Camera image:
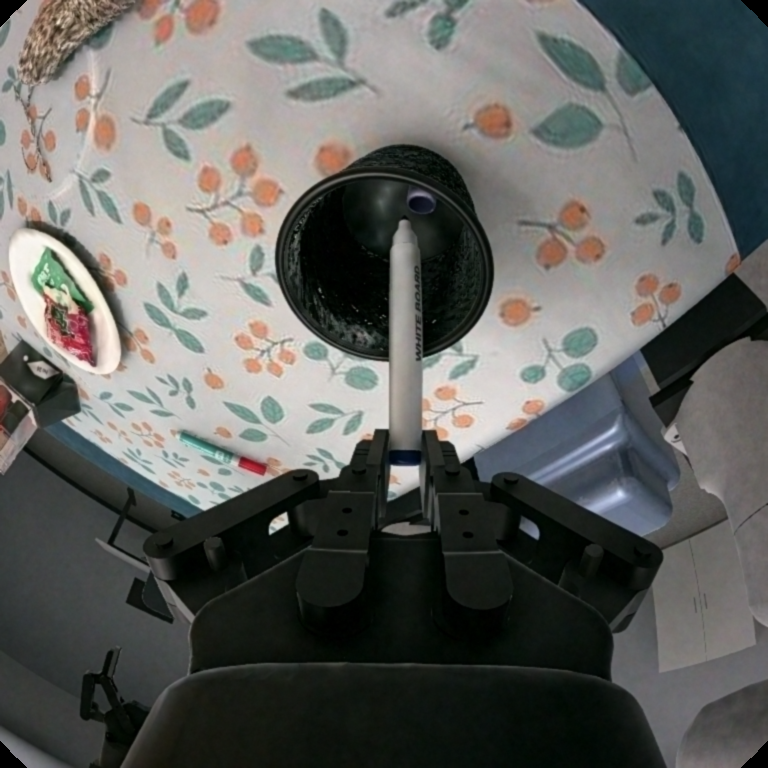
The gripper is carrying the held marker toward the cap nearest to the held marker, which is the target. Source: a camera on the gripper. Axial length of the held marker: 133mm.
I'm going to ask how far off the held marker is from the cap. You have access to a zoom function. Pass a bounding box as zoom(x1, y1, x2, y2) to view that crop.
zoom(350, 170, 450, 270)
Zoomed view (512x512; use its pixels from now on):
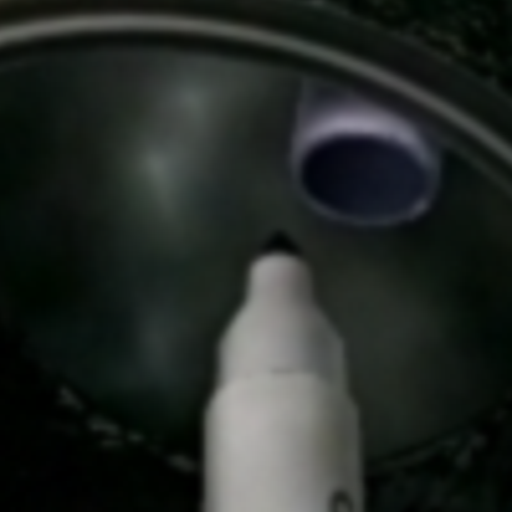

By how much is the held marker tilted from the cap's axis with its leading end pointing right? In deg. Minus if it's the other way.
-7

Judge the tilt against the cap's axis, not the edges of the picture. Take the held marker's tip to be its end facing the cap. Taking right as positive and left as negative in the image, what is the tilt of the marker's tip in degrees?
-7°

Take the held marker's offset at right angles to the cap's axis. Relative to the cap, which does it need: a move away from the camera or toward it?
toward

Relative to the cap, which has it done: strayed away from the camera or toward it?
away

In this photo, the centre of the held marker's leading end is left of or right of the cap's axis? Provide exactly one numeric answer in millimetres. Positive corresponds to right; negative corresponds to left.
-8.0

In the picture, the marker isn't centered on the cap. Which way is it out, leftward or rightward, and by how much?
Leftward, 8.0 mm

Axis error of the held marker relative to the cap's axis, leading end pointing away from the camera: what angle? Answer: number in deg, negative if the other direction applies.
5

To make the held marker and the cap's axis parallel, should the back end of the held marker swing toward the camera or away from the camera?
away

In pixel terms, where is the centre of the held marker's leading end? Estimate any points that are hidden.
(279, 235)

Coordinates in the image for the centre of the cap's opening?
(363, 178)

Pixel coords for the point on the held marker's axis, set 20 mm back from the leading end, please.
(281, 372)

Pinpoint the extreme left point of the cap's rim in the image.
(299, 169)

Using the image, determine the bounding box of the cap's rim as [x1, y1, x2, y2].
[300, 137, 427, 218]

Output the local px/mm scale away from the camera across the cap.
6.0

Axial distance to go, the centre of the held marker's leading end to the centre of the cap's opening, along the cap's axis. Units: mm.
3.1 mm

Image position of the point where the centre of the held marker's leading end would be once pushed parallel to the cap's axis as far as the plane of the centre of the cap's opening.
(282, 214)

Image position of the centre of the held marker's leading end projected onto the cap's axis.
(360, 200)

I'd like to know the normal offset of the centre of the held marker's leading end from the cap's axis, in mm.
11.4 mm

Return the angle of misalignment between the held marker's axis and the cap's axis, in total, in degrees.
9°
